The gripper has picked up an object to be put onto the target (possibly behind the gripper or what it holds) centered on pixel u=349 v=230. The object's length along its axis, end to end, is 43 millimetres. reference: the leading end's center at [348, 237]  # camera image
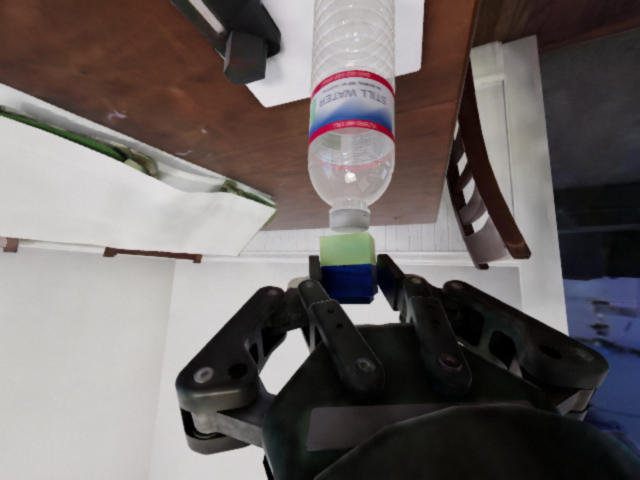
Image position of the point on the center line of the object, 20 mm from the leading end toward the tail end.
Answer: [350, 267]
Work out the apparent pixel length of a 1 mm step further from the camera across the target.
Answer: 0.3
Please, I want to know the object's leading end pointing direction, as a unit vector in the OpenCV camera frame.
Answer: [-0.04, -0.99, 0.15]
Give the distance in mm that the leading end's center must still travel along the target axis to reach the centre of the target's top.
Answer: 6.2 mm
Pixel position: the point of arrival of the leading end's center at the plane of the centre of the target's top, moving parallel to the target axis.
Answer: [348, 228]
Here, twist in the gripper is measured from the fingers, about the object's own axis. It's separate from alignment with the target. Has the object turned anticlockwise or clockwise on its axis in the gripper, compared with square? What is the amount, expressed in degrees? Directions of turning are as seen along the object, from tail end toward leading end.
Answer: 22° anticlockwise
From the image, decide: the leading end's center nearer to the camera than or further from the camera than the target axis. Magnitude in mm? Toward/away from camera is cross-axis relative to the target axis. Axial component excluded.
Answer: Can't tell exactly from this view: probably between 13.0 mm nearer and 3.0 mm further. A closer look or another angle would help.
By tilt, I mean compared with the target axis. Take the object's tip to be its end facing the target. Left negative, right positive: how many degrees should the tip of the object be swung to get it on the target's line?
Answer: 4°
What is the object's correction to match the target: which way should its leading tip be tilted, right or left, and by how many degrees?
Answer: Right, 4 degrees
